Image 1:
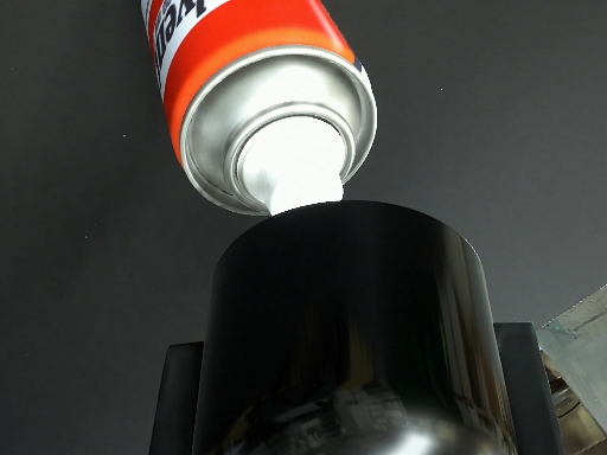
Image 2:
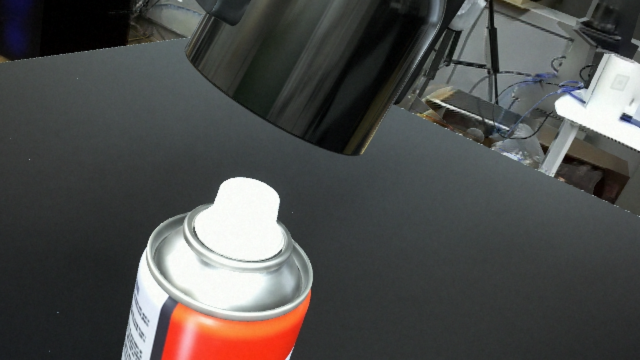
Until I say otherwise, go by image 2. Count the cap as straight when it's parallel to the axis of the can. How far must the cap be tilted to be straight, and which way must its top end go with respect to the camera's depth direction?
8 degrees, top end toward the camera
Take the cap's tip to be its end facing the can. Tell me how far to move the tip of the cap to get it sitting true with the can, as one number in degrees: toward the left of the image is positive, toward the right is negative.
-14°
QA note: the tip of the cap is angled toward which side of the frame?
Left
